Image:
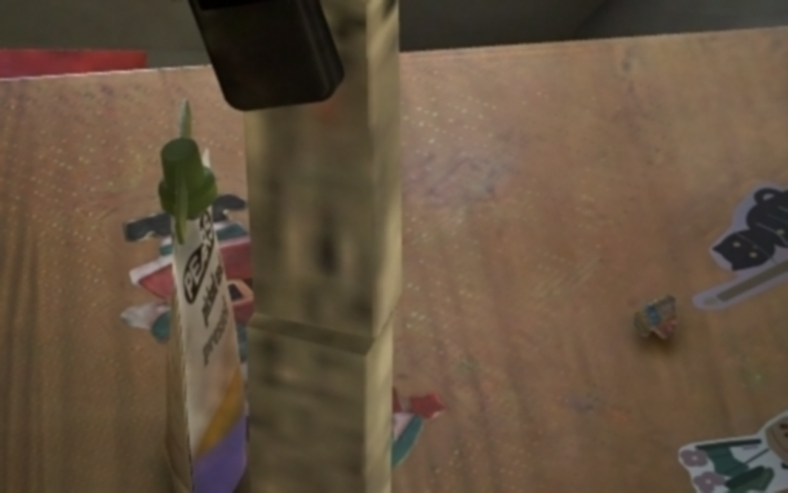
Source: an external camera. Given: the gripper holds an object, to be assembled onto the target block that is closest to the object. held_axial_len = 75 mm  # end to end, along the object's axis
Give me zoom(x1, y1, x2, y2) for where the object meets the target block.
zoom(160, 63, 590, 493)
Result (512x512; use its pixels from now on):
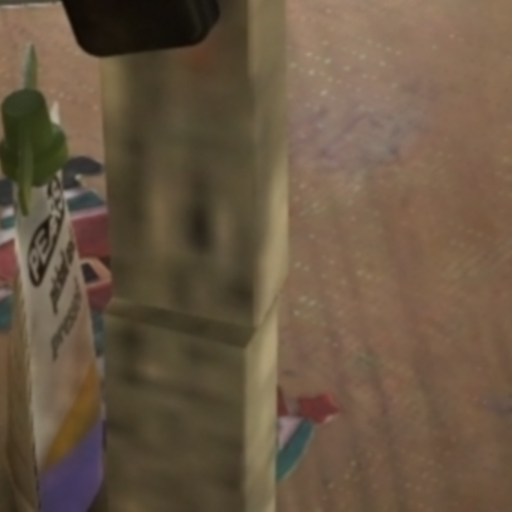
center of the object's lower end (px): (200, 286)
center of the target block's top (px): (190, 302)
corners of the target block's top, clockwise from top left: (136, 256), (280, 291), (246, 348), (99, 312)
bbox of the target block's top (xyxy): [99, 256, 280, 348]
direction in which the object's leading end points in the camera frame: [0.02, 0.79, 0.61]
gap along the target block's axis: 3.2 mm
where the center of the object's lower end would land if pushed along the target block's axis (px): (201, 301)
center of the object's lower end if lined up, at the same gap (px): (190, 286)
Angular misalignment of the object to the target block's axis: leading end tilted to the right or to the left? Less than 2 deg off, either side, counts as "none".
none
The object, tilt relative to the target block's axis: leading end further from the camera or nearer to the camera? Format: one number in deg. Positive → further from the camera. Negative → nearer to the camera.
-0.4
